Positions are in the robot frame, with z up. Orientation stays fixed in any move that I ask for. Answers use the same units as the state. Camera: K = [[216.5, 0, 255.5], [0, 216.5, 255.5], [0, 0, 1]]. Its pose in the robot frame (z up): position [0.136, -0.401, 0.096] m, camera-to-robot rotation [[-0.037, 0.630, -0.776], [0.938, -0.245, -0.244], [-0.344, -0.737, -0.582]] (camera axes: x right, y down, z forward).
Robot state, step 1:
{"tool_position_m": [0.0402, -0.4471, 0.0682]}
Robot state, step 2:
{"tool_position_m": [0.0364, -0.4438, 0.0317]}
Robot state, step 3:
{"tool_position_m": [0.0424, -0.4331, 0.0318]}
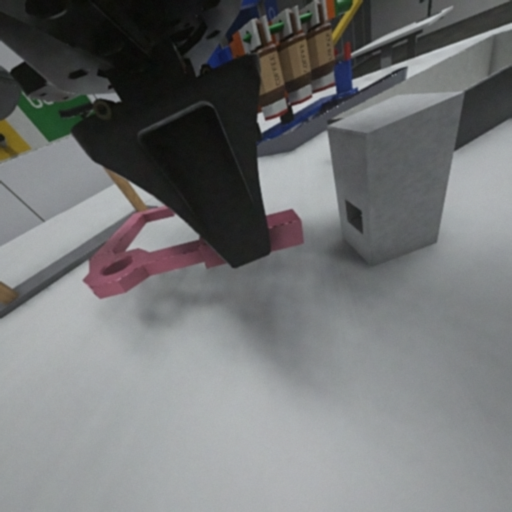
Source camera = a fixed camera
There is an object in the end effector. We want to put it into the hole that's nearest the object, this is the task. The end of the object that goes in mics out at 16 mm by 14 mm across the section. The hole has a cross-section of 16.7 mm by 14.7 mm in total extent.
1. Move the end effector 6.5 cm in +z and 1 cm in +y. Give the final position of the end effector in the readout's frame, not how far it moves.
[0.0424, -0.4231, 0.0968]
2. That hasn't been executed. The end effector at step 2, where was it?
[0.0364, -0.4438, 0.0317]
